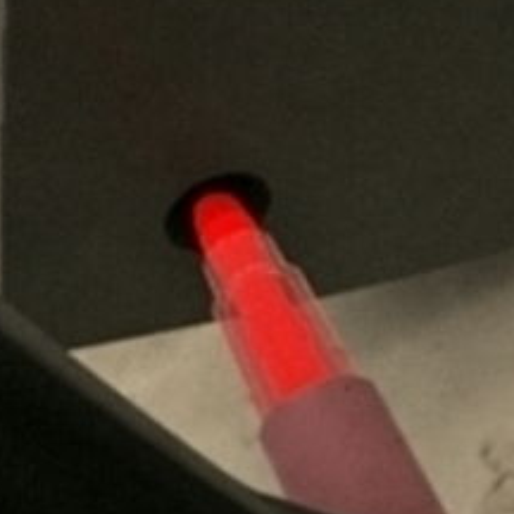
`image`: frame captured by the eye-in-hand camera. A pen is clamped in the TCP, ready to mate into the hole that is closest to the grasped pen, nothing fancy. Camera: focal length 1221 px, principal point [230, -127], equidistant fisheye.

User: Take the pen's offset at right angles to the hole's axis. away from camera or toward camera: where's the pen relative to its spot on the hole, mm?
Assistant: toward camera, 6.3 mm

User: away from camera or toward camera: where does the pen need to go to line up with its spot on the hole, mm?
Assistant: away from camera, 6.3 mm
